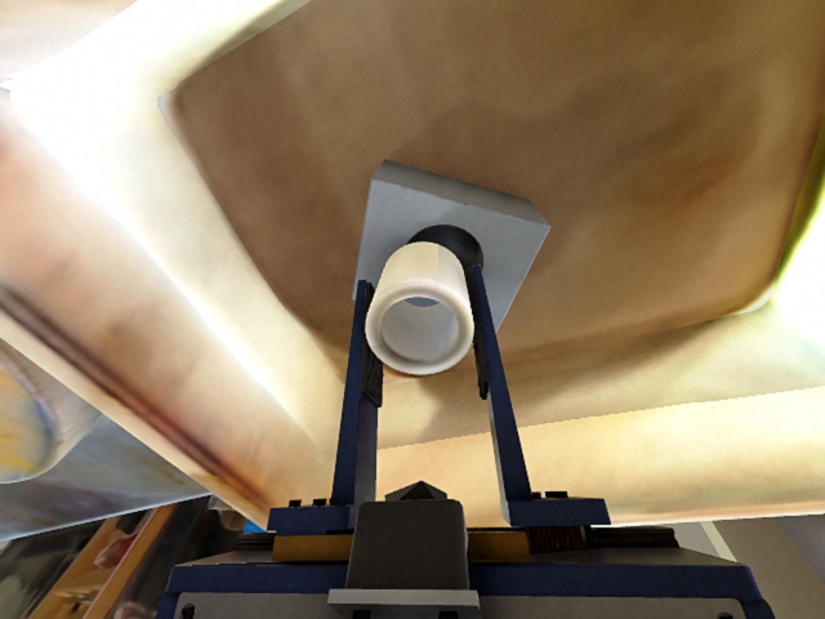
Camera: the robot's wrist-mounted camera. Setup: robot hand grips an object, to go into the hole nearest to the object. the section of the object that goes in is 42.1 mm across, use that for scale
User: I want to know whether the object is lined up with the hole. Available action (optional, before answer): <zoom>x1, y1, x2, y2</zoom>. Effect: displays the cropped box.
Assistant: <zoom>350, 200, 580, 430</zoom>
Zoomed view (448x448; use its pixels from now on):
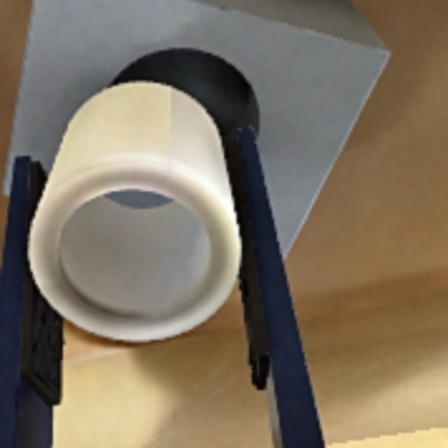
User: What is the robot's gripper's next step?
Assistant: Tilt the object's back end 5° away from the viewer, pivoting on its leading end. Move the object 9.5 mm to the right and 5.2 mm toward the viewer. Then guide it straight in.
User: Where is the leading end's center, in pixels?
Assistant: (141, 158)
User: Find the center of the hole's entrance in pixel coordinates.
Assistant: (178, 126)
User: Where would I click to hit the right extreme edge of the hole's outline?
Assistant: (259, 127)
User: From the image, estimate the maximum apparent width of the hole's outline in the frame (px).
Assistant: 161
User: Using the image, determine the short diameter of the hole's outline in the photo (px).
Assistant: 144
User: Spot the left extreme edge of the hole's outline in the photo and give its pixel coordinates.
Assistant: (98, 124)
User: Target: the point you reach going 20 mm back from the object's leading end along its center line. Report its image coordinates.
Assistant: (138, 193)
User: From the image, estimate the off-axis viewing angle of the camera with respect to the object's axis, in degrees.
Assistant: 25
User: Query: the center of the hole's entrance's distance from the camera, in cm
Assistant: 17.2 cm
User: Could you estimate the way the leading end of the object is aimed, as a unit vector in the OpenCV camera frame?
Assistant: [0.06, -0.50, 0.87]
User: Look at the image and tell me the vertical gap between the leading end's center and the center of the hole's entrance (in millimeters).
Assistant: 8.7
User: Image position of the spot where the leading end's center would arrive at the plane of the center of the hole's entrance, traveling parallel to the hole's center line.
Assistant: (142, 142)
